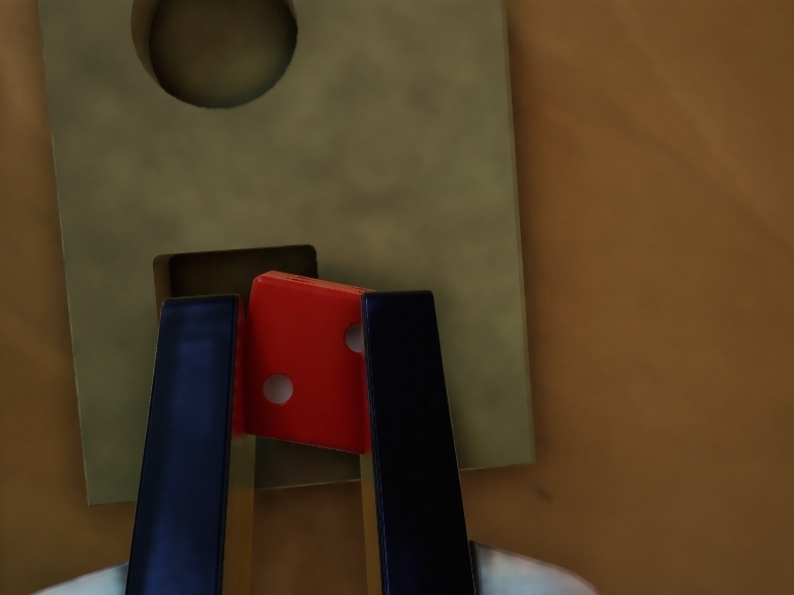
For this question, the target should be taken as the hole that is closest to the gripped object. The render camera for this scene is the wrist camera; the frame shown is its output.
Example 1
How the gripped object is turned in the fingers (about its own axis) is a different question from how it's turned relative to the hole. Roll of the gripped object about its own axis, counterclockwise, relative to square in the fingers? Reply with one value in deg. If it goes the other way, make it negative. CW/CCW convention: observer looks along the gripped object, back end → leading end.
-12.5

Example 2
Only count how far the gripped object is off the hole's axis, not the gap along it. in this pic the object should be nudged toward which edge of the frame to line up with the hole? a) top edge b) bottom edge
a

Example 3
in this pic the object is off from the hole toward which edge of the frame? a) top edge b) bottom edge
b

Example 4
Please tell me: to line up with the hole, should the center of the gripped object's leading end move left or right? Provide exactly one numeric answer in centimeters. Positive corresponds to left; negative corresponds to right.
+0.95

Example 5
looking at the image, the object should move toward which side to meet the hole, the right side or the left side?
the left side

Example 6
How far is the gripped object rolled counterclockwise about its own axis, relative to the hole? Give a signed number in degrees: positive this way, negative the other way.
-15.6

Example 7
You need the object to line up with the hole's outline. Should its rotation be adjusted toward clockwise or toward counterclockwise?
It should be adjusted toward counterclockwise.
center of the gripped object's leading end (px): (321, 347)
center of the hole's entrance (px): (241, 329)
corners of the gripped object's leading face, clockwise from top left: (267, 269), (400, 295), (374, 424), (242, 401)
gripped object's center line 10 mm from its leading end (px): (319, 360)
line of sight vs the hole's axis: 8.1°
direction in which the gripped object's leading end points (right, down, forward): [-0.08, -0.06, 0.99]
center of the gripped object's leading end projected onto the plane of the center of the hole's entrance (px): (321, 344)
